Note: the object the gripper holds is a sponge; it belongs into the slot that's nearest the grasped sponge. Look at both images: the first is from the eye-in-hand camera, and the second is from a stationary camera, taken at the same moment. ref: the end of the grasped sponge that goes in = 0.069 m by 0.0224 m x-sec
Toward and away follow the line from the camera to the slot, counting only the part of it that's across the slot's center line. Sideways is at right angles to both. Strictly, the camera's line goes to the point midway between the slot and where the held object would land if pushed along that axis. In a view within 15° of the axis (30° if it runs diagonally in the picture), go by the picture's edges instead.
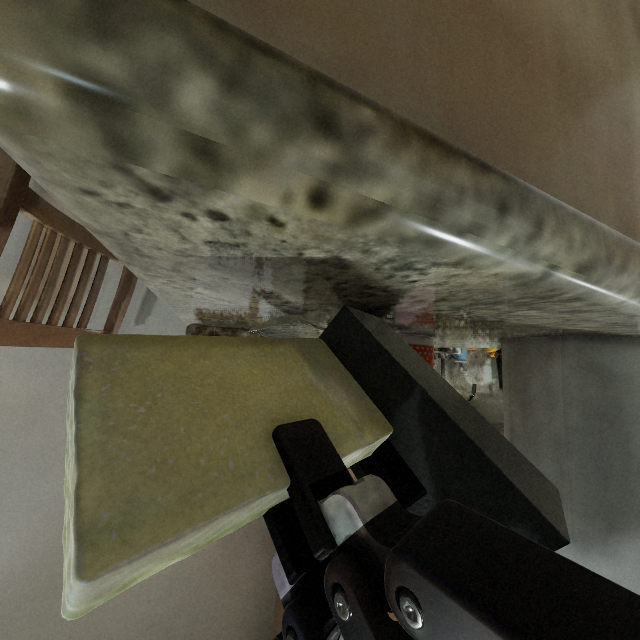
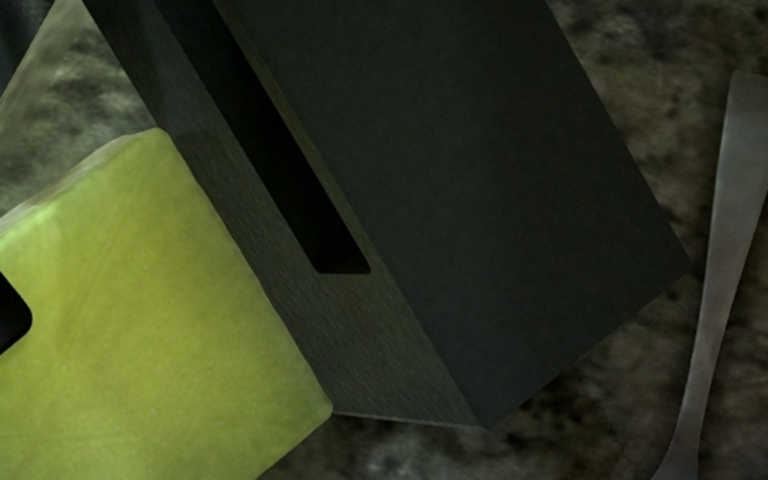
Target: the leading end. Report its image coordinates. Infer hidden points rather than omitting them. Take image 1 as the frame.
(344, 390)
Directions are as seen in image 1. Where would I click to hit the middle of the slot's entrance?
(366, 442)
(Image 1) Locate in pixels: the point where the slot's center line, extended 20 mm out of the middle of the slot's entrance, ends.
(347, 449)
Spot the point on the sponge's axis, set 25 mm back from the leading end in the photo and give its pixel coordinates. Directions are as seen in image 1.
(314, 396)
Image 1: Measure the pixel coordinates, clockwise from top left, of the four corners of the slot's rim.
(344, 380), (428, 492), (393, 518), (321, 405)
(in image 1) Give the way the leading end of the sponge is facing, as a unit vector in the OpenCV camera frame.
[0.69, 0.07, 0.72]
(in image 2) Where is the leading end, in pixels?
(230, 271)
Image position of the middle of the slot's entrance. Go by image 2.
(253, 120)
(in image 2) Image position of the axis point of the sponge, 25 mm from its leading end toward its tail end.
(138, 340)
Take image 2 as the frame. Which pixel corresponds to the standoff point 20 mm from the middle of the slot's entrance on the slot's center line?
(174, 175)
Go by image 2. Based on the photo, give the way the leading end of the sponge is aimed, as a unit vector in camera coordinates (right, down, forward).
[0.69, -0.54, 0.48]
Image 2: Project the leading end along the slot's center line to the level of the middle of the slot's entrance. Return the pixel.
(284, 231)
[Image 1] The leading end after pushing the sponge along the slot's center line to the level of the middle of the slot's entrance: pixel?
(357, 389)
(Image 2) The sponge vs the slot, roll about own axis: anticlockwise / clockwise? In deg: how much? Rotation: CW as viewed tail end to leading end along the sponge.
1.0 degrees anticlockwise
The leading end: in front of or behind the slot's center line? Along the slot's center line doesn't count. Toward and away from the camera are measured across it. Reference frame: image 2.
Behind
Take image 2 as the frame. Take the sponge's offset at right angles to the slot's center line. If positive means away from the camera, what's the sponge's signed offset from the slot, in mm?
+21.7 mm
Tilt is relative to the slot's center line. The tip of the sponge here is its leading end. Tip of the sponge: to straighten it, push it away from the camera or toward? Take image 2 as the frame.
Toward
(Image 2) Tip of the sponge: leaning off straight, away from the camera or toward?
Away
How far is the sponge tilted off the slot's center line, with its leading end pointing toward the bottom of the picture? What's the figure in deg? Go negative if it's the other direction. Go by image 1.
-3.0
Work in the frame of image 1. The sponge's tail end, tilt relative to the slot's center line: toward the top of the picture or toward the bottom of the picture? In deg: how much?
3.0 degrees down
